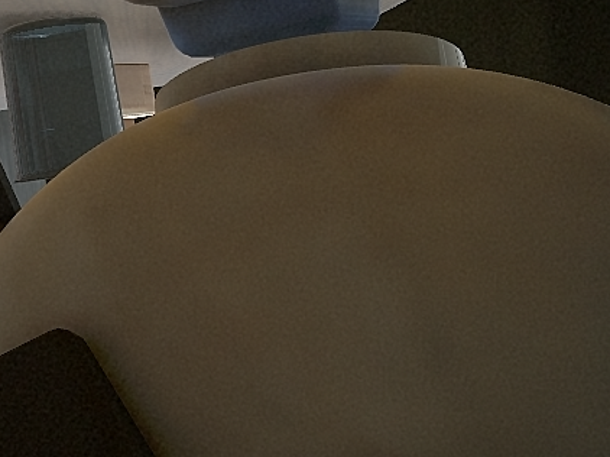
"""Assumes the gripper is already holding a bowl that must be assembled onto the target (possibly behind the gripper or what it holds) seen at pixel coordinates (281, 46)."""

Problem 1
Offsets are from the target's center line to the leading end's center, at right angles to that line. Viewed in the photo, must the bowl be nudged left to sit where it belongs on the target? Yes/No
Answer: Yes

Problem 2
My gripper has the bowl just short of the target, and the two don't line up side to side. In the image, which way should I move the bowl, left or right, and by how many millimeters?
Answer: Left, 3.2 mm

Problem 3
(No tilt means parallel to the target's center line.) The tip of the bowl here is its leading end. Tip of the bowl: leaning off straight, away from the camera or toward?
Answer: Away

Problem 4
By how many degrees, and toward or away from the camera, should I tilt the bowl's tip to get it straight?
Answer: 14.8 degrees, toward the camera.

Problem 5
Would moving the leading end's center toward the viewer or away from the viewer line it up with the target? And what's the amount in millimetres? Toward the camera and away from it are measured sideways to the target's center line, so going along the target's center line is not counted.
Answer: Unclear from this view: probably between 5.0 mm toward and 8.0 mm away. I'd look again from closer, or from another side.

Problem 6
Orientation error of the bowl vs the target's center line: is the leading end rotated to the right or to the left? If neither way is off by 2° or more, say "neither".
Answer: neither
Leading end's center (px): (306, 88)
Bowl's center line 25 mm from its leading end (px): (326, 226)
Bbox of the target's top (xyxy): [181, 28, 379, 61]
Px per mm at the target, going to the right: 5.5
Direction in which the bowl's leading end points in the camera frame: [-0.10, -0.95, 0.29]
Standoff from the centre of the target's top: 8.3 mm
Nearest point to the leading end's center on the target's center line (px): (289, 91)
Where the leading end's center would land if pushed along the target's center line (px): (299, 43)
